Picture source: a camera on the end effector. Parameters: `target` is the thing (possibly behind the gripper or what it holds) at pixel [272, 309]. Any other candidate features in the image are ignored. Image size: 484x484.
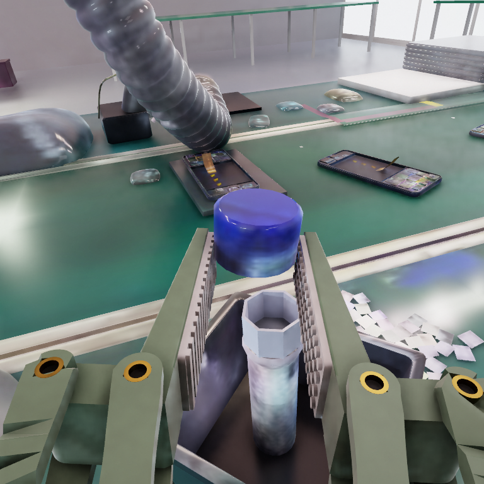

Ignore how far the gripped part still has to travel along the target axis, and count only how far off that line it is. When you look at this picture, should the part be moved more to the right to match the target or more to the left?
right
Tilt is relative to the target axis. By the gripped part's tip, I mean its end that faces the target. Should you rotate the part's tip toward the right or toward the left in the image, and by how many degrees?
Toward the right, 5.9°
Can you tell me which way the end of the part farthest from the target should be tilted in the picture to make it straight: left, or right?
Left
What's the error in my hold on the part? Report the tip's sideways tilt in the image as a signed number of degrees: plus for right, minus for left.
-5.9°
